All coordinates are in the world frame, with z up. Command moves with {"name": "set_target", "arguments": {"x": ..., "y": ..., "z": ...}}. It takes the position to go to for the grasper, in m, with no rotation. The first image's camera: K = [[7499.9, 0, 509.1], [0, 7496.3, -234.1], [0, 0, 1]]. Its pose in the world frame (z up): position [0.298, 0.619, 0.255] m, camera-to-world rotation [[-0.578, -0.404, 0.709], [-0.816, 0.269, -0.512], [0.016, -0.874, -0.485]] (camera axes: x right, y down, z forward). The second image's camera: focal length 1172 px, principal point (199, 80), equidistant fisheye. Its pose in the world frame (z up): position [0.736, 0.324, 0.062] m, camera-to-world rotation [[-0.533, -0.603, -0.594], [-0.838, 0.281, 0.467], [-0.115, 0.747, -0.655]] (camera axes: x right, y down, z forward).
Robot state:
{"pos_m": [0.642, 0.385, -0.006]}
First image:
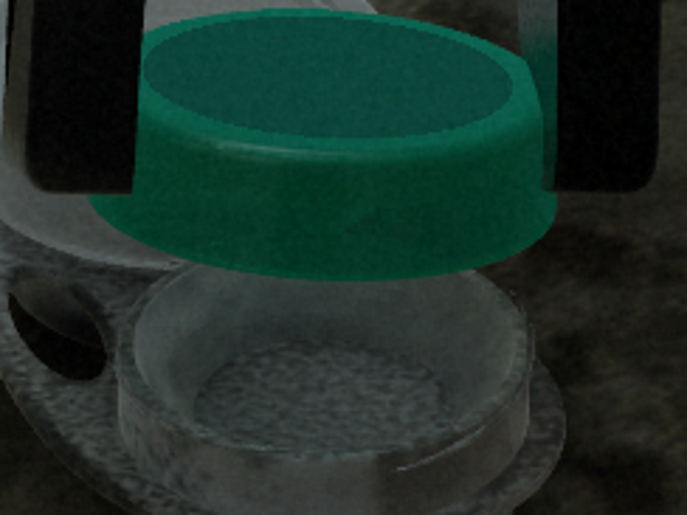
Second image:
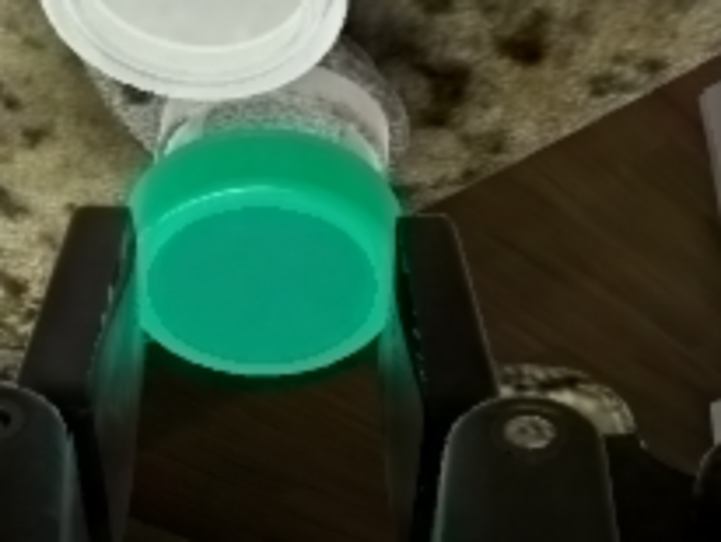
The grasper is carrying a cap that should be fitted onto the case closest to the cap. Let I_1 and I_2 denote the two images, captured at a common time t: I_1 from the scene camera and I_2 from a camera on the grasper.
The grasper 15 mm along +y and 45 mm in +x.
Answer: {"name": "set_target", "arguments": {"x": 0.687, "y": 0.400, "z": -0.006}}
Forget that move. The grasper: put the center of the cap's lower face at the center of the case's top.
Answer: {"name": "set_target", "arguments": {"x": 0.640, "y": 0.386, "z": -0.016}}
